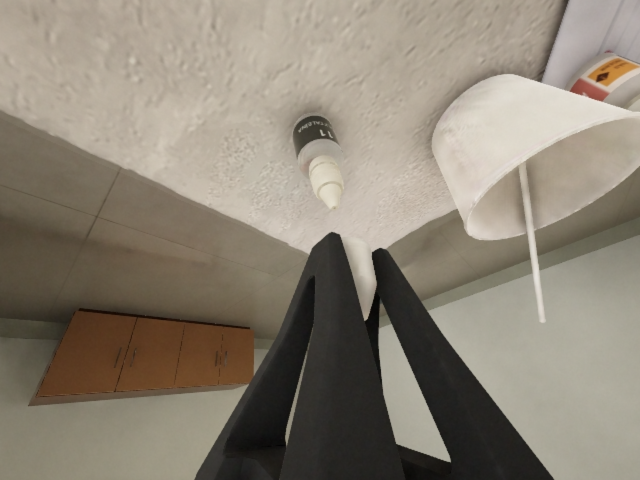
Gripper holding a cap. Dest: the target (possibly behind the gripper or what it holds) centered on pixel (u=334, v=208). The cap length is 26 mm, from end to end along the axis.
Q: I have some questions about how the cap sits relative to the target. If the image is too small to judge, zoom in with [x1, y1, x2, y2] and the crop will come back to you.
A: [280, 180, 390, 290]
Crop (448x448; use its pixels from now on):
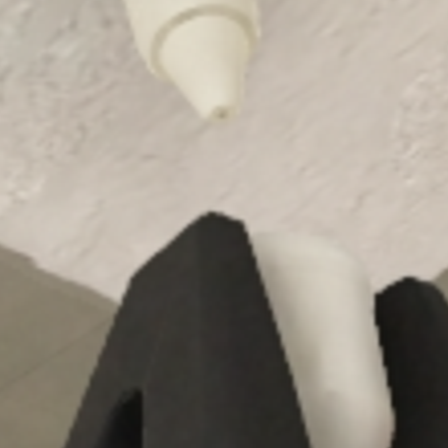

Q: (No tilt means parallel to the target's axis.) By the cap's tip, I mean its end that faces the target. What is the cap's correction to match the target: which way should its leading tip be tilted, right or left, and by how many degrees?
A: Left, 6 degrees

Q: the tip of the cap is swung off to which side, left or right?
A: right

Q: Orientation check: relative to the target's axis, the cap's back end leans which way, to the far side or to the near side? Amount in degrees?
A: 0°

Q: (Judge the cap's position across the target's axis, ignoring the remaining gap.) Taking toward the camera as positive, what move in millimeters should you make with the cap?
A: 5.4 mm

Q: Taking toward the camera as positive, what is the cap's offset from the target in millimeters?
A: -5.4 mm
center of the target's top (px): (222, 114)
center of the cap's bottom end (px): (264, 290)
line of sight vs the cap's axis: 59°
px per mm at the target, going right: 10.1
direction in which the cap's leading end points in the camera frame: [-0.05, -0.82, 0.56]
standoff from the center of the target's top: 17.6 mm
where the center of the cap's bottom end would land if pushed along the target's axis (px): (227, 149)
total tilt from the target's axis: 6°
